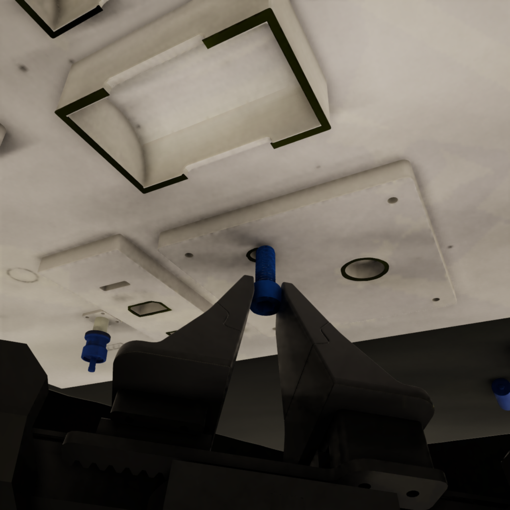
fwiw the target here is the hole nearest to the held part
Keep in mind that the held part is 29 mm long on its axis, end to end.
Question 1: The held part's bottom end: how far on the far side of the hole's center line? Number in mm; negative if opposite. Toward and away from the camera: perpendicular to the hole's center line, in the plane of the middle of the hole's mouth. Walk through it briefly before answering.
Leading end at (265, 252), hole at (260, 255)
Gap along the axis ≈ 3.5 mm
Pushed straight in, it lands at (265, 245)
Its miss has a component of 10.4 px to the near side
Scale that way ≈ 1.23 px/mm
Offset = 10.4 / 1.23 = 8.5 mm
=> -8.5
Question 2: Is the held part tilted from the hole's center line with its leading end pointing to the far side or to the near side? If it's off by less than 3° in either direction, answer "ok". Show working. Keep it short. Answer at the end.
Leading end at (265, 252)
20 mm back along its center line: (265, 288)
If it were straight, that would be at (264, 294)
The difference has a component of 4.4 px to the near side
At about 1.17 px/mm, that's 4.4 / 1.17 = 3.8 mm
Its back end leans asin(3.8 / 20) = 11° that way, so its leading end points to the far side
=> far side
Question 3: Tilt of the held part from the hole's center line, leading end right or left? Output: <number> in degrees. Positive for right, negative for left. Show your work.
Leading end at (265, 252)
20 mm back along its center line: (265, 288)
If it were straight, that would be at (264, 294)
The difference has a component of 0.4 px right
At about 2.5 px/mm, that's 0.4 / 2.5 = 0.2 mm
Its back end leans asin(0.2 / 20) = 1° that way, so its leading end points left
=> -1
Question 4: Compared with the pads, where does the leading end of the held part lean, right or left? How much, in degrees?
4° left
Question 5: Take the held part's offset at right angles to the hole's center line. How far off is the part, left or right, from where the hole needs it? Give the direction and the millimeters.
2.3 mm right
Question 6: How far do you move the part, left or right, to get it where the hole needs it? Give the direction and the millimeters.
2.3 mm left
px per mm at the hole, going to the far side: 1.2
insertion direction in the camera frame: [0.02, -0.85, 0.53]
